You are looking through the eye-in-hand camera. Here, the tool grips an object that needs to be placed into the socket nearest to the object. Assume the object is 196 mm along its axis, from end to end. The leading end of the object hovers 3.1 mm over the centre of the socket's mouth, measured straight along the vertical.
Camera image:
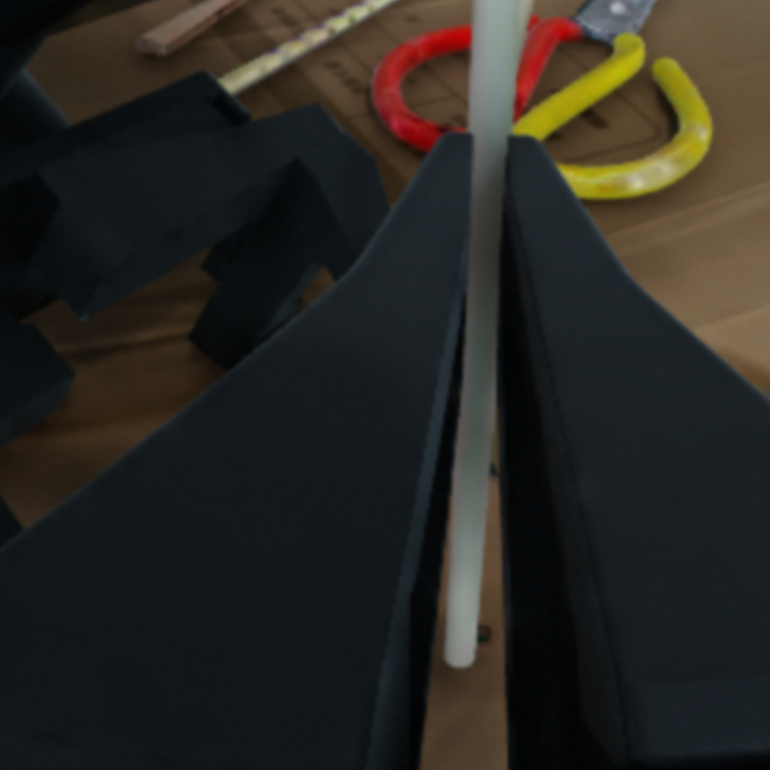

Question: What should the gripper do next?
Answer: Swing the object's back end 5.5° right and 5.9° to the far side, pivoting on its lower end. Move the object 1.8 mm right and 8.4 mm to the far side. Then slide it straight in.
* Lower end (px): (459, 657)
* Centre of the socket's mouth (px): (478, 632)
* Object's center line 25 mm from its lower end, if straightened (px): (485, 566)
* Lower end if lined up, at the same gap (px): (481, 622)
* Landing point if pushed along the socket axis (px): (456, 667)
